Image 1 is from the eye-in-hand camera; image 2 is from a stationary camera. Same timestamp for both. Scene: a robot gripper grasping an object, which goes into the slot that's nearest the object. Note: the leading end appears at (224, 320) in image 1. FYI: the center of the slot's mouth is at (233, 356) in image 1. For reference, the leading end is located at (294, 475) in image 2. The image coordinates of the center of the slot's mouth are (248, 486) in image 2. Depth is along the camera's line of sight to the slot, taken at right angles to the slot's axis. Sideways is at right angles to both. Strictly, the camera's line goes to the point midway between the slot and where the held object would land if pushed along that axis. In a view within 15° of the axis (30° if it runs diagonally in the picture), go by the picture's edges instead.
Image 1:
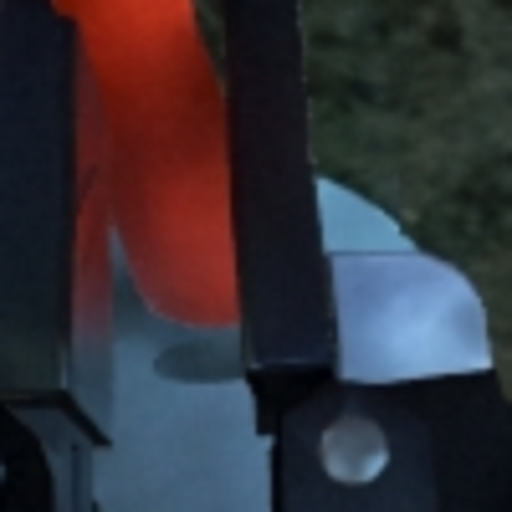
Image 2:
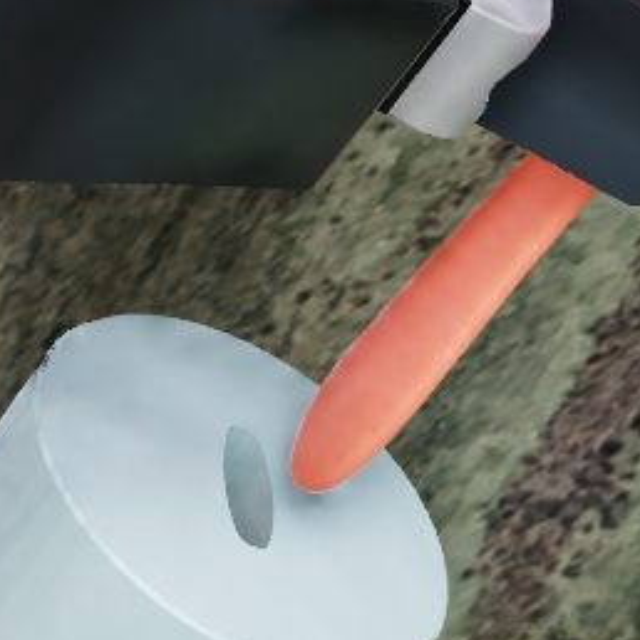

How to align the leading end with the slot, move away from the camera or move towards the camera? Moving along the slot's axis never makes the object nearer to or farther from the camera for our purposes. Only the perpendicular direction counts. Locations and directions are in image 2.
Towards
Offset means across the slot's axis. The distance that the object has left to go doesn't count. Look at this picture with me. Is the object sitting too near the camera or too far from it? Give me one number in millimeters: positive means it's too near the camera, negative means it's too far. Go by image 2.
-2.5 mm
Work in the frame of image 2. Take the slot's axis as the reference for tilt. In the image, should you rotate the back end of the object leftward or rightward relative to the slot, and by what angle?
Leftward, 3°
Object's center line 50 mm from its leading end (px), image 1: (179, 176)
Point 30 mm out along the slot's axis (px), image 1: (209, 297)
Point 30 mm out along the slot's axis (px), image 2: (373, 328)
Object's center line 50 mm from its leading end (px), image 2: (529, 211)
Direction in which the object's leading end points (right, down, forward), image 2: [-0.52, 0.62, 0.59]
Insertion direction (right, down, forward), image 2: [-0.48, 0.64, 0.59]
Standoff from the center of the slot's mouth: 4.2 mm
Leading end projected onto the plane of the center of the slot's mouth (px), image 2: (277, 496)
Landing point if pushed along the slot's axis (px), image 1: (227, 328)
